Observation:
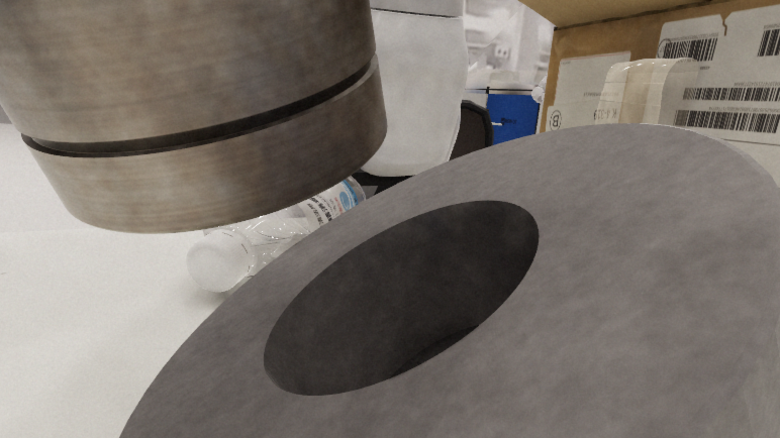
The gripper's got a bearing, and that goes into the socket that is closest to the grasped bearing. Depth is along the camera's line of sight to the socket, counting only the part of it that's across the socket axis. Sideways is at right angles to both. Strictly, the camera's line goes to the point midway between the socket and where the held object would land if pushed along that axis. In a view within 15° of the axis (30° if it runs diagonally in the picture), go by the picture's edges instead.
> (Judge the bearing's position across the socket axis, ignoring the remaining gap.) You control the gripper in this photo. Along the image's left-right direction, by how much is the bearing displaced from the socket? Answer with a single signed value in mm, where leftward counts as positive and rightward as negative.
+11 mm
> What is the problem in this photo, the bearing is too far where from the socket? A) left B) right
A
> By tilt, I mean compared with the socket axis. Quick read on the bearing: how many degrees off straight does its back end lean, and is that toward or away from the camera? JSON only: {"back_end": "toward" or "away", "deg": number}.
{"back_end": "toward", "deg": 16}
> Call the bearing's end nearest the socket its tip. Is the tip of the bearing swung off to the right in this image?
No.
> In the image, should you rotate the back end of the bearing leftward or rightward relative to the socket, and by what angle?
Leftward, 15°
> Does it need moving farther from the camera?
No.
